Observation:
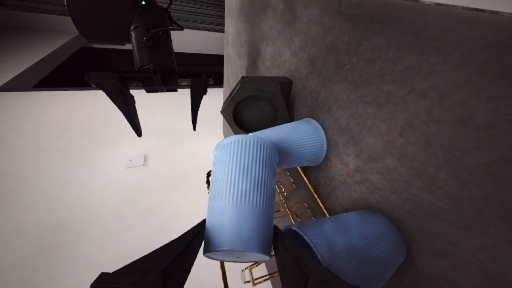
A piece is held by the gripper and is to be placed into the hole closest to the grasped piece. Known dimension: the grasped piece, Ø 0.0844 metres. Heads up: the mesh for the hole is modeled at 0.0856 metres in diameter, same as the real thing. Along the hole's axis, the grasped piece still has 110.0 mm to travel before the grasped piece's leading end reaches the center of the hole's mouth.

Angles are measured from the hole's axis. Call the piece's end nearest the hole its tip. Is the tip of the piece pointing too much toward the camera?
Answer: Yes

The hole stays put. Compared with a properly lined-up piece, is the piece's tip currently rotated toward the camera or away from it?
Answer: The tip is rotated 2° toward the camera.
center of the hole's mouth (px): [255, 116]

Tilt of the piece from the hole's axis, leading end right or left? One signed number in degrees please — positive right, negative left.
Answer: -1
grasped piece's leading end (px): [245, 157]
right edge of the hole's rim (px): [278, 118]
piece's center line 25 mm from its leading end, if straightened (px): [244, 173]

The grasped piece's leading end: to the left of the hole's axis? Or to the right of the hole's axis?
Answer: left

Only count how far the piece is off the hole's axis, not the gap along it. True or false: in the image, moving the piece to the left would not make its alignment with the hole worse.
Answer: False
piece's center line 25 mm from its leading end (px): [244, 173]
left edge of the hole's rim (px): [232, 114]

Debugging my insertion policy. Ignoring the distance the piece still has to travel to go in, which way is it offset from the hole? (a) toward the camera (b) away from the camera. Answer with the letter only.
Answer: a
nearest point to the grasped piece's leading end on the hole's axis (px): [252, 162]
